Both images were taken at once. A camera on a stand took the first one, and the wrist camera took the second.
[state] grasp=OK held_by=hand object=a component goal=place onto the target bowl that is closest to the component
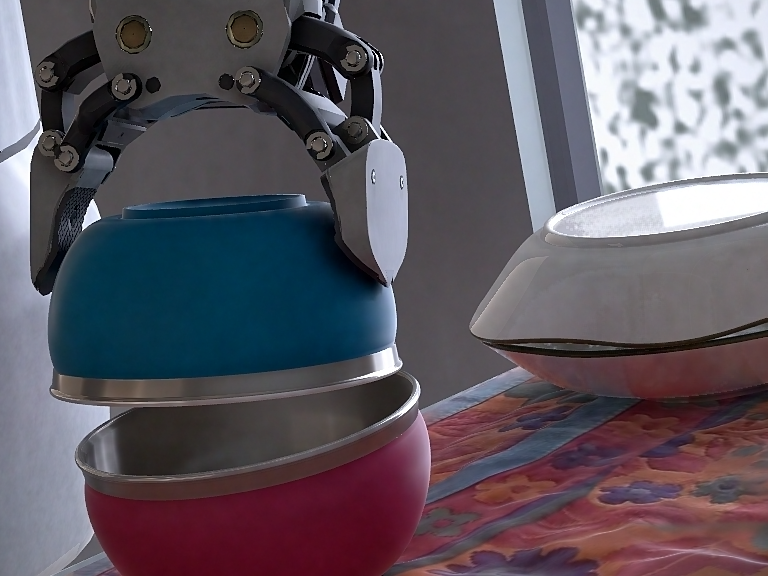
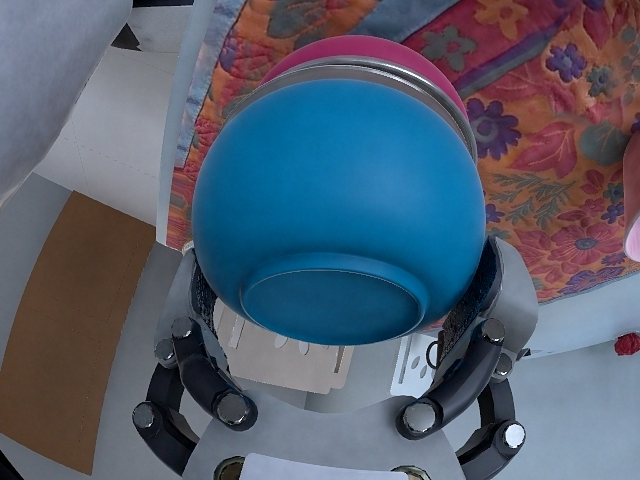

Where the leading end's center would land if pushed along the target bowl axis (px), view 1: (234, 416)
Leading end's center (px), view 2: (340, 192)
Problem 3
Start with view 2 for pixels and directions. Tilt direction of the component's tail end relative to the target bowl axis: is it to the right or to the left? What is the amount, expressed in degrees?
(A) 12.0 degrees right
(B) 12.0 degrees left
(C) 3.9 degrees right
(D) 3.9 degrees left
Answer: C
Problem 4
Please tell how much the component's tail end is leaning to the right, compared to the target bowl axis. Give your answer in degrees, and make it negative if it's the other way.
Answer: +3.9
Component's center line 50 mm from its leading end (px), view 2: (333, 287)
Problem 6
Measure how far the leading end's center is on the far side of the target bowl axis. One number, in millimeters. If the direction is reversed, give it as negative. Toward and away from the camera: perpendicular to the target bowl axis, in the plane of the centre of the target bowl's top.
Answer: -0.6
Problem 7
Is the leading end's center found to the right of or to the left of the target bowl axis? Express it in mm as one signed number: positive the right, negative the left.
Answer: -4.9
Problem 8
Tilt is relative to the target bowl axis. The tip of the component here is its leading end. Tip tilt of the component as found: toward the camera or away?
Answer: As found, the tip is tilted 8.9° away from the camera.
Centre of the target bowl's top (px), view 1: (247, 415)
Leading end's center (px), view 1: (227, 378)
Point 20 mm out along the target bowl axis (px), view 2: (349, 205)
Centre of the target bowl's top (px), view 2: (353, 173)
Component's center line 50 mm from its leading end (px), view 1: (216, 235)
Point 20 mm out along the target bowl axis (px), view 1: (235, 361)
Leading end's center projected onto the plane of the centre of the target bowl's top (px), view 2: (343, 171)
